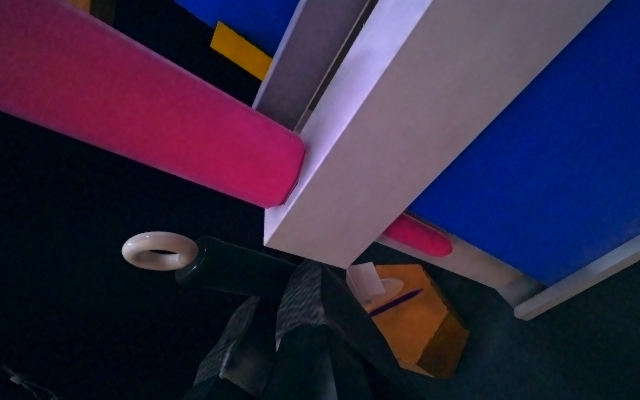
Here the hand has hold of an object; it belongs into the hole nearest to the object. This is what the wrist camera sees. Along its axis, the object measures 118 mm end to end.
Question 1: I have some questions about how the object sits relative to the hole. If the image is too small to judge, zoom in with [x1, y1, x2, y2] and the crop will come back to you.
[190, 30, 560, 400]
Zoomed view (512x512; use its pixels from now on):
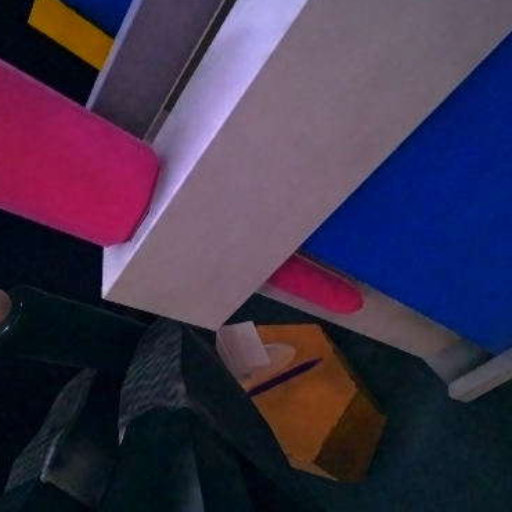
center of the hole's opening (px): (279, 379)
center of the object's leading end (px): (263, 379)
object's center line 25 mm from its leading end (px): (235, 372)
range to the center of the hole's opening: 15.1 cm
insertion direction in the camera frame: [0.62, 0.63, 0.46]
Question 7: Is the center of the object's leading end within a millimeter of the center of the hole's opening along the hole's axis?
no
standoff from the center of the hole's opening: 13.8 mm
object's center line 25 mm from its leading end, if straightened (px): (229, 351)
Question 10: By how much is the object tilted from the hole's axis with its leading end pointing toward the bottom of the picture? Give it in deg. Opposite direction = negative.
-9.5
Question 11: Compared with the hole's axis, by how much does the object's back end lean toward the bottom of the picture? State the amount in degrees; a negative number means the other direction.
9.5
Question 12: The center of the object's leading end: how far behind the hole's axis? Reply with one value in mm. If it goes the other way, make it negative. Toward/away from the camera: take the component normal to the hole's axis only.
-3.1
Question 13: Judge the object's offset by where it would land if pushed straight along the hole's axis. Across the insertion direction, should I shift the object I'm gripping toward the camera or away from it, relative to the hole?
I should shift it away from the camera.
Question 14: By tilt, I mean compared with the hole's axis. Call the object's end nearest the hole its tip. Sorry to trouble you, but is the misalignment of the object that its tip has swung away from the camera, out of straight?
Yes
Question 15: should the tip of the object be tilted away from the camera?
no
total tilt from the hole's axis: 17.5°
